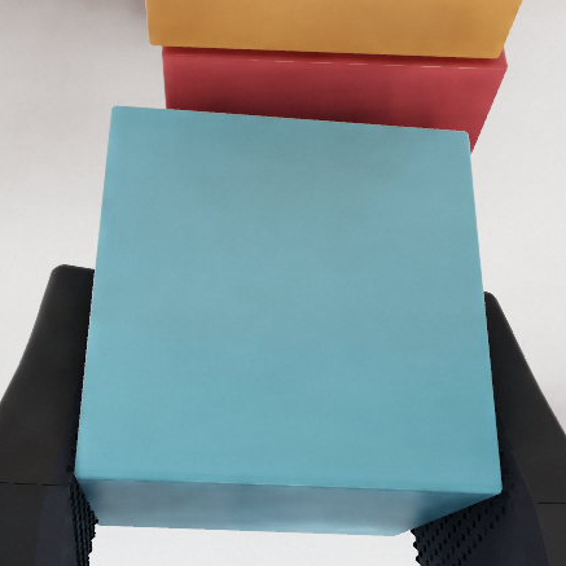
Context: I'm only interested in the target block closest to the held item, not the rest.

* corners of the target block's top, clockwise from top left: [158, 54], [511, 66], [437, 245], [174, 240]
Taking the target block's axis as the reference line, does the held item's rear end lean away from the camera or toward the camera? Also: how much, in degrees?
away, 6.5°
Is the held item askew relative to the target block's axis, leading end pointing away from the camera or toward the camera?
toward
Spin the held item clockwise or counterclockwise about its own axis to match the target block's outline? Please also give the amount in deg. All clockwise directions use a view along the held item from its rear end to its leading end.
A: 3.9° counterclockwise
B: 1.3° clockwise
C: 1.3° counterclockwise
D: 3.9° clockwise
A
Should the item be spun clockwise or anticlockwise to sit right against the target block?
anticlockwise
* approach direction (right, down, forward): [-0.01, -0.86, 0.51]
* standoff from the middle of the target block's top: 5 mm
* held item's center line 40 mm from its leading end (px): [267, 515]
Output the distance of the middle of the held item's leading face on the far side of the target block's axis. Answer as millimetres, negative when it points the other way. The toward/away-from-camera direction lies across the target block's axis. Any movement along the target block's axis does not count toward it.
0
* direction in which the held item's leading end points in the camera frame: [0.00, -0.91, 0.41]
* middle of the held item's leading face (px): [271, 197]
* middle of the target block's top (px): [320, 165]
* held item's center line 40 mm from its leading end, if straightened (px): [273, 506]
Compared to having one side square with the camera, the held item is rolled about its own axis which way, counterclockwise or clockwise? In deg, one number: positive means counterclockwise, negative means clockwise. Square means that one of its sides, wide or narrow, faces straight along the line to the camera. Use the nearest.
-6.5
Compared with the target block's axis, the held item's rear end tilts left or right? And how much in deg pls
left, 1.2°
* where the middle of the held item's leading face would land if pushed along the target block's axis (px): [271, 167]
